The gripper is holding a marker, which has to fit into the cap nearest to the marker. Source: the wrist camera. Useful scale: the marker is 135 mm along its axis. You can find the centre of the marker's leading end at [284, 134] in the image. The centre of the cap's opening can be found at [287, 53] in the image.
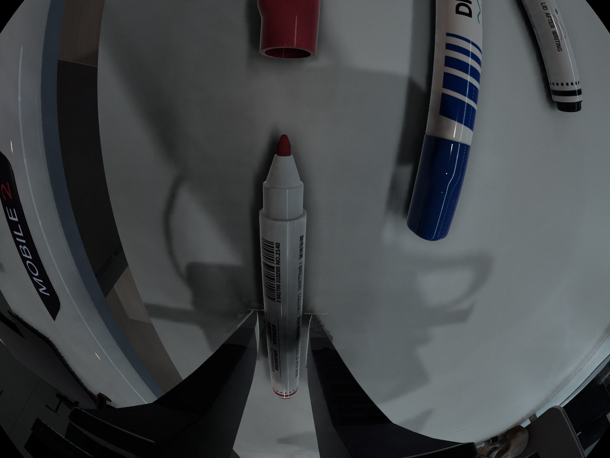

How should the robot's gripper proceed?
It's lined up and straight, so slide it straight in.

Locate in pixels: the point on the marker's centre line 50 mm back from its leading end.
[282, 280]

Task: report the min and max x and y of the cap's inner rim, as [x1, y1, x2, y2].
[264, 47, 310, 58]

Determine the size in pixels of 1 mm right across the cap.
3.8

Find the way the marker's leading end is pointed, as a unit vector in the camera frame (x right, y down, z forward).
[0.04, -0.90, -0.44]

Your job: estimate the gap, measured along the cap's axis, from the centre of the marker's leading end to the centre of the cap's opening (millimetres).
23.0 mm

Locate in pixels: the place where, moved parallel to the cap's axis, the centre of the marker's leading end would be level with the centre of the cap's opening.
[288, 54]
